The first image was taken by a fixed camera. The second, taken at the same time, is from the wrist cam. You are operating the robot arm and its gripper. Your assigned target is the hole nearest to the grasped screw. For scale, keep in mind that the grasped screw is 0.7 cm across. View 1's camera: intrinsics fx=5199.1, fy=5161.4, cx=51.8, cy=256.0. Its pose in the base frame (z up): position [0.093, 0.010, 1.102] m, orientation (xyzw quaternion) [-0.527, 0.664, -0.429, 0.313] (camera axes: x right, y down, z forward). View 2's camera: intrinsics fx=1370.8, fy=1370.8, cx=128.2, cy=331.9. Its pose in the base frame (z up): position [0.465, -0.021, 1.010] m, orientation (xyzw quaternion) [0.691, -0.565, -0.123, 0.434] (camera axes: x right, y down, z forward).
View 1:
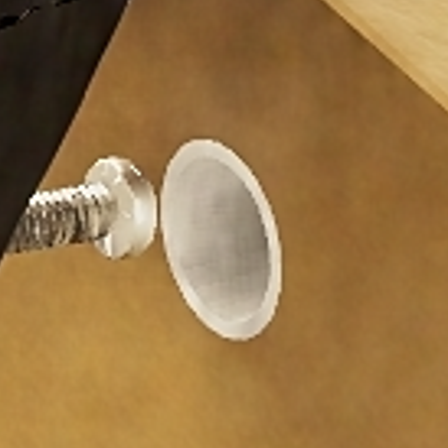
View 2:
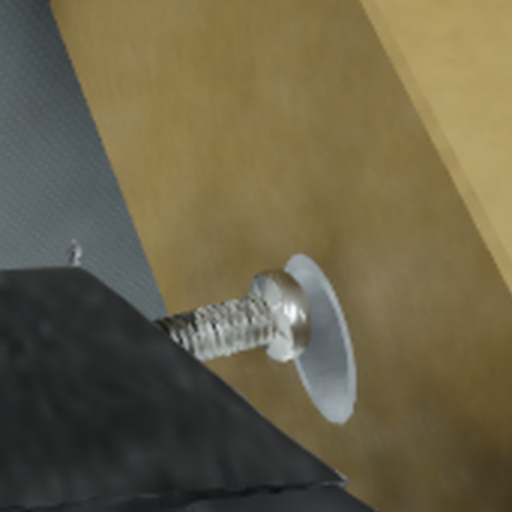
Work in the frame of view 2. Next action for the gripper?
Tilt the grasped screw's tail end 5° to the far side, pivoting on its leading end. Shift the grasped screw 3 mm toward the bottom of the picture and 5 mm to the far side. Then slide it straight in.
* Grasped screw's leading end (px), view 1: x=141, y=204
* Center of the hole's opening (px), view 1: x=220, y=239
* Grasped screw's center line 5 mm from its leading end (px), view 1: x=78, y=214
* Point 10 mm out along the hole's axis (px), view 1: x=98, y=271
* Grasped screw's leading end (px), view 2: x=300, y=308
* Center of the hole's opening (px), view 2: x=317, y=339
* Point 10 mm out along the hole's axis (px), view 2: x=200, y=369
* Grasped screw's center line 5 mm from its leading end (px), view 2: x=241, y=324
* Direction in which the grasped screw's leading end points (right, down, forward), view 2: [0.92, -0.24, 0.30]
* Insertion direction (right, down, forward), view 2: [0.95, -0.24, 0.21]
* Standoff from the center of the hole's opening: 3 mm
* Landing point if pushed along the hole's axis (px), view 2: x=331, y=301
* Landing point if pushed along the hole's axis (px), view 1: x=172, y=197
